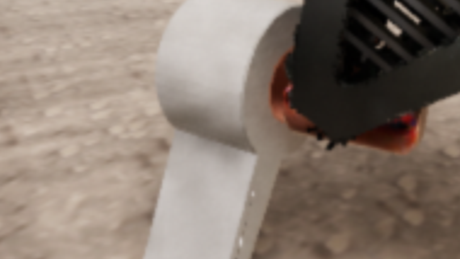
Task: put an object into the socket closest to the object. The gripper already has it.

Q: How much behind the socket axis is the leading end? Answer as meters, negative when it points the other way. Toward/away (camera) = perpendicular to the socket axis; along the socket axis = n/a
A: 0.000

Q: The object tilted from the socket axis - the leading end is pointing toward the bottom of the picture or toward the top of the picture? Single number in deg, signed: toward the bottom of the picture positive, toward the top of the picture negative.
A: 2.9

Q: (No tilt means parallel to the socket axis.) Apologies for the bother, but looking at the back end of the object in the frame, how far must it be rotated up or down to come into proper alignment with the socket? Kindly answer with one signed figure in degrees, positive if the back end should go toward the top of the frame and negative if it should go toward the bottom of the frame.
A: -2.9°

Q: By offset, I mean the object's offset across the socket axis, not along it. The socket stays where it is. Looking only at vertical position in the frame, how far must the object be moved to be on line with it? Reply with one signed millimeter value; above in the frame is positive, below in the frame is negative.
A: +4 mm

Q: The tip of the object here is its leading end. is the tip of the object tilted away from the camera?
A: no
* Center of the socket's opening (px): (292, 84)
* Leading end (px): (292, 100)
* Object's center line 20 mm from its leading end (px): (368, 115)
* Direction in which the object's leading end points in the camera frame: [-0.93, -0.20, 0.29]
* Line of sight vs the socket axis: 58.9 degrees

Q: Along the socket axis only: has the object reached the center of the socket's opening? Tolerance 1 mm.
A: Yes
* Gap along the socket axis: 0.001 m
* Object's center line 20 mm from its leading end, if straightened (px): (363, 119)
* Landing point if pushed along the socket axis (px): (289, 99)
